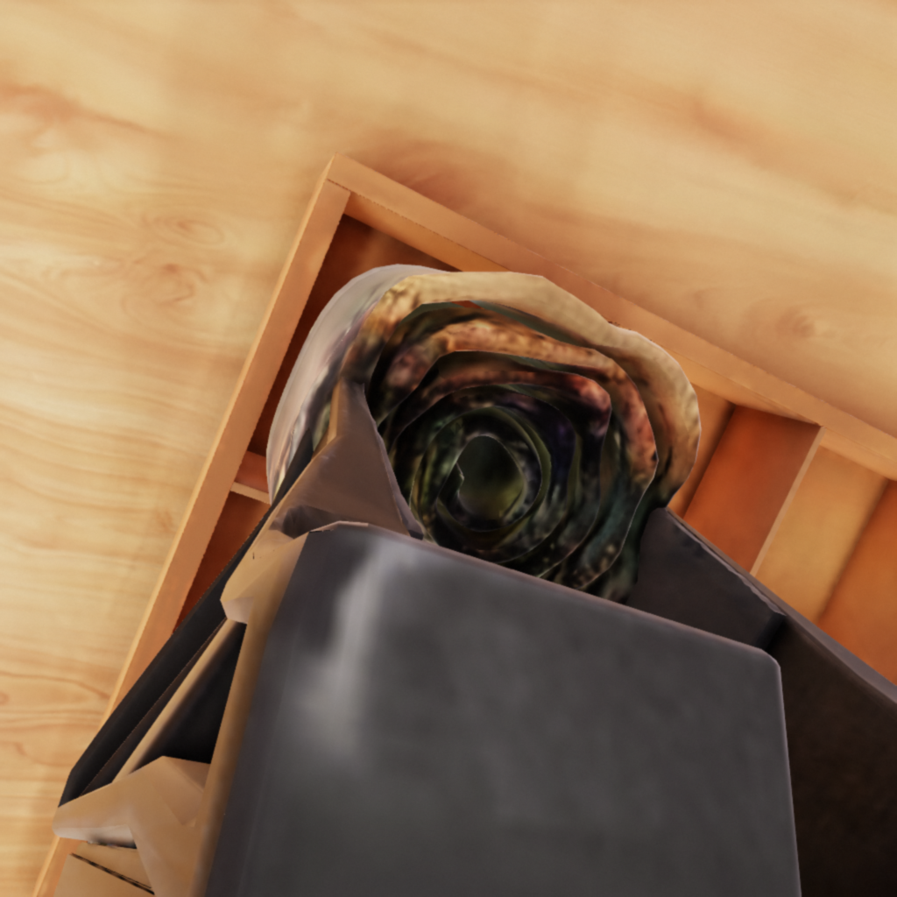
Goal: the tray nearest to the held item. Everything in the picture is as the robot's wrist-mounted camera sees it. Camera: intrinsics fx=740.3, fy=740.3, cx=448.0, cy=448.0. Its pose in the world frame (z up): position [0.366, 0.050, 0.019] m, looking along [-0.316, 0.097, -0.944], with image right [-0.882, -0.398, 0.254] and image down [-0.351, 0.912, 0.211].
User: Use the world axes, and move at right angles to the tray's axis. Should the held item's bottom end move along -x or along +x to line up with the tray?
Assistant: +x

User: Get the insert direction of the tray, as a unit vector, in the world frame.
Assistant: [0.00, 0.00, -1.00]

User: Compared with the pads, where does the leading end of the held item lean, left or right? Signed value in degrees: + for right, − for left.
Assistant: 1

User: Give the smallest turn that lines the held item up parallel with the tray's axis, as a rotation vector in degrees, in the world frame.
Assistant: [3, 2, 0]

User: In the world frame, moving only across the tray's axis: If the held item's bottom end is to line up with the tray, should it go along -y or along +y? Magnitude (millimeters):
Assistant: -y, 7.6 mm

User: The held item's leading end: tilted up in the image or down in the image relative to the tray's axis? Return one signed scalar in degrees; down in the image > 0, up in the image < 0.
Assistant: -4

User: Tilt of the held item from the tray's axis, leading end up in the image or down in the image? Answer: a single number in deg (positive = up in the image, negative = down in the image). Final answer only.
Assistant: 4

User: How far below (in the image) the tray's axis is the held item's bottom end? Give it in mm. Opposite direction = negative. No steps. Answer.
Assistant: 7.6

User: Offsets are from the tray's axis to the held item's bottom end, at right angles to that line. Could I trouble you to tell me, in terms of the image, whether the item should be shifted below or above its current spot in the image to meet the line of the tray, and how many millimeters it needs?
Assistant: Above, 7.6 mm

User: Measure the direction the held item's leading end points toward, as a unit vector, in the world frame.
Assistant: [0.03, -0.06, -1.00]

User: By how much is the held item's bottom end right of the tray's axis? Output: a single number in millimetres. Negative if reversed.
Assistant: -1.7

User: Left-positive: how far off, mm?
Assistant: 1.7 mm

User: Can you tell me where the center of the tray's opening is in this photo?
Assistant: [431, 398]

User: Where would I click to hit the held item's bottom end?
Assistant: [428, 428]

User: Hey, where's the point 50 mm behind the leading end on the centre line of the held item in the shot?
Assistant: [484, 487]

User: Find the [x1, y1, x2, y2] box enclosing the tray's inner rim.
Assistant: [231, 189, 614, 574]

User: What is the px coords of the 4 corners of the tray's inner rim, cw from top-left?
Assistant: [350, 189], [614, 321], [499, 574], [231, 482]

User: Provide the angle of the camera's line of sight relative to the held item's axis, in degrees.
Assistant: 20 degrees

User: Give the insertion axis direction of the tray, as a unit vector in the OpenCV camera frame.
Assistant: [-0.25, -0.21, 0.94]

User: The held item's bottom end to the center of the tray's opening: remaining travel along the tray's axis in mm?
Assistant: 4.3 mm

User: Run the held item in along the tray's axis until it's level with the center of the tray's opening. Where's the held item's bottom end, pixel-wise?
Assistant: [425, 425]

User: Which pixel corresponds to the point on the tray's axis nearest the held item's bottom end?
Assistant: [434, 400]

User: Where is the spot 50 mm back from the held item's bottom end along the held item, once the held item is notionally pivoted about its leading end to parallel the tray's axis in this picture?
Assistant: [484, 473]
